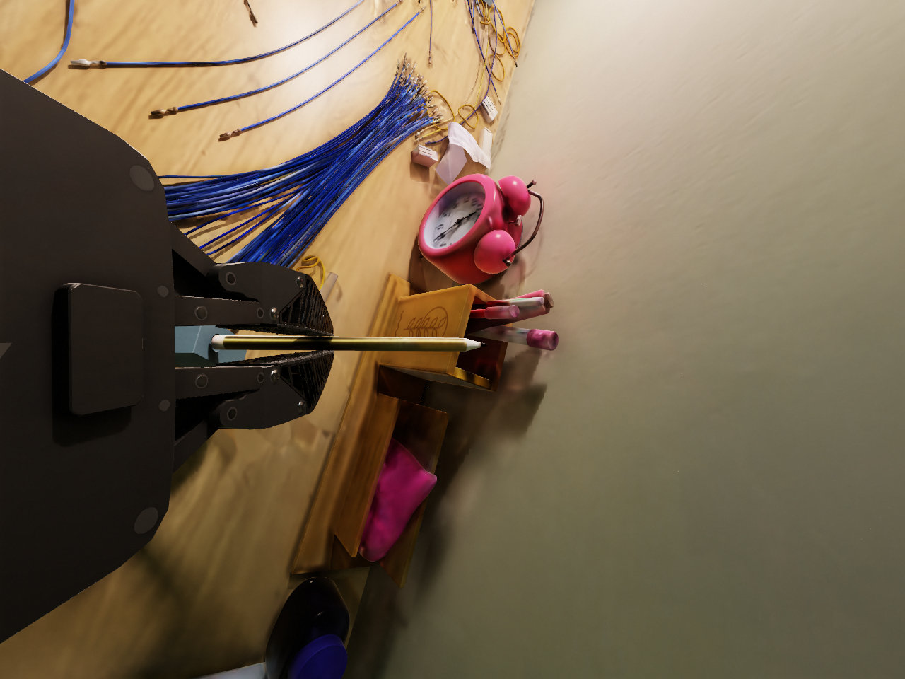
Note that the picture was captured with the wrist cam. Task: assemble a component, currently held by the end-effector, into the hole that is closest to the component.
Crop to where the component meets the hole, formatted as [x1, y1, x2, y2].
[190, 300, 290, 400]
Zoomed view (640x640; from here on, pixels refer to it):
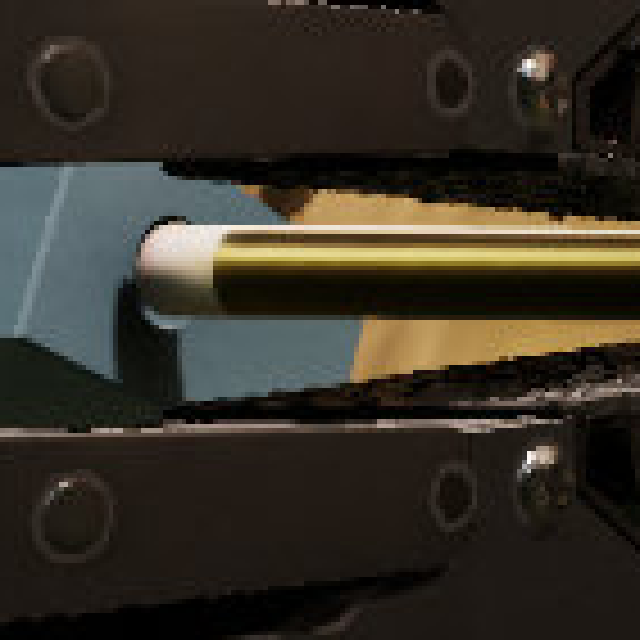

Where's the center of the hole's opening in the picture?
(171, 272)

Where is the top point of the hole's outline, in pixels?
(173, 214)

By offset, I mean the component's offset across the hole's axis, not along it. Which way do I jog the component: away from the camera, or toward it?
away

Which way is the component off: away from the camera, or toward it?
toward

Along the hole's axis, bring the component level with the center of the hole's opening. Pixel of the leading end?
(135, 270)

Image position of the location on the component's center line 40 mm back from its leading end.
(619, 275)

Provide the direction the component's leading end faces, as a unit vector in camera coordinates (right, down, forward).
[-0.99, -0.01, -0.12]

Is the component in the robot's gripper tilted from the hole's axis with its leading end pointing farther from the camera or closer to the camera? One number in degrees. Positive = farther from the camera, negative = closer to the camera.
-1

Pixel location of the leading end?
(158, 271)

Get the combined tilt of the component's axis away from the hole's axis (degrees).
1°
